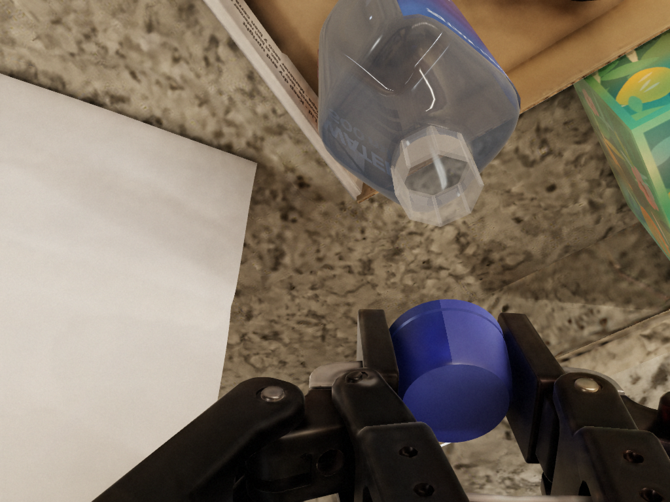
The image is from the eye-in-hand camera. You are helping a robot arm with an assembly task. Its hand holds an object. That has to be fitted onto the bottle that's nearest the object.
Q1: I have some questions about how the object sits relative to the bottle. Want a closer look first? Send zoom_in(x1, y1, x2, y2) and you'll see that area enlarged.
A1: zoom_in(280, 110, 660, 490)
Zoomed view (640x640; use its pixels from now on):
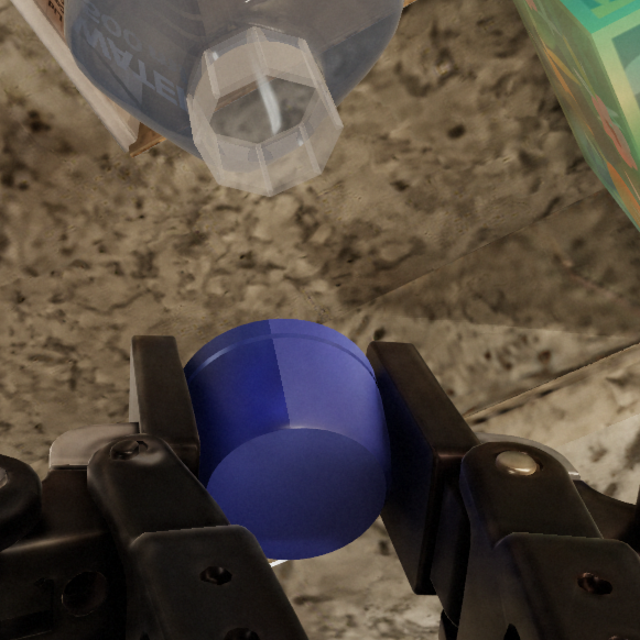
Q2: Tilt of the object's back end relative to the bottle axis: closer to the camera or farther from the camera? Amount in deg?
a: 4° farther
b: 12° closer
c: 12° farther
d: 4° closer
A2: d
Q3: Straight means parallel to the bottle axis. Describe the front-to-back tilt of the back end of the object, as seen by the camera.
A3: Leaning toward the camera
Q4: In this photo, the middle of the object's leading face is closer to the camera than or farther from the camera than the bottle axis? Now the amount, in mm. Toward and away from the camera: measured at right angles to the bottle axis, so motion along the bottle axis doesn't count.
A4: 21.8 mm farther
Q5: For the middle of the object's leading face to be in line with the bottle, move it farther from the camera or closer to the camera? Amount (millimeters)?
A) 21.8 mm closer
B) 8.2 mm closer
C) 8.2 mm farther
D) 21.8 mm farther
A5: A
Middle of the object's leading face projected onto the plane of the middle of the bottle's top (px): (242, 242)
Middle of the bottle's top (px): (268, 134)
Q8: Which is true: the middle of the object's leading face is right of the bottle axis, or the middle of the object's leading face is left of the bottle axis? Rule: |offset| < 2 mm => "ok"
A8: Left
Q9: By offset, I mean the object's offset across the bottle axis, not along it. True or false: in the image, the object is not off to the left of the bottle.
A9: False
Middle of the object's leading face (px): (273, 397)
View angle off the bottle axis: 31°
